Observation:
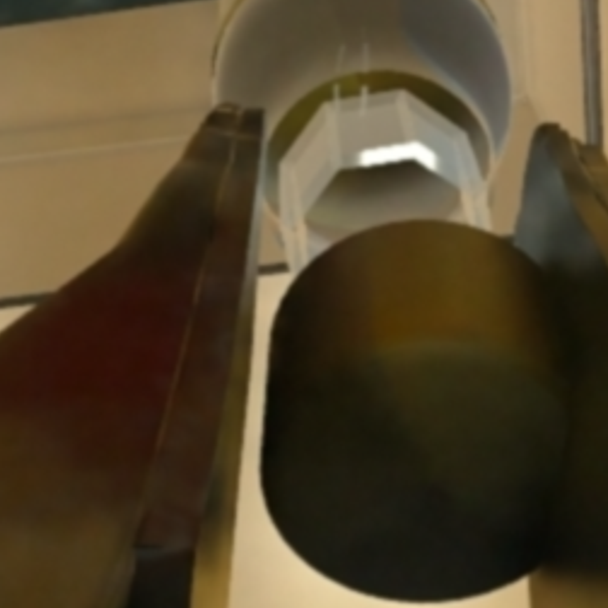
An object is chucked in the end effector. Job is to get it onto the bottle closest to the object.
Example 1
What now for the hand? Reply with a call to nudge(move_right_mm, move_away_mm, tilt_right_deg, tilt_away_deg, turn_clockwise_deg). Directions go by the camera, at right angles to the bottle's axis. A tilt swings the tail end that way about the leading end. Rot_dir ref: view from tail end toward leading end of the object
nudge(-0.9, -5.2, 3, -4, 0)
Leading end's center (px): x=420, y=350
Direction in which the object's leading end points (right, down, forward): [-0.06, -0.53, 0.84]

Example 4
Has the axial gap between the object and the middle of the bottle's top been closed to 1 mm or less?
No
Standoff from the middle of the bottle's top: 12.1 mm
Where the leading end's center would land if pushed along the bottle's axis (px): x=408, y=290
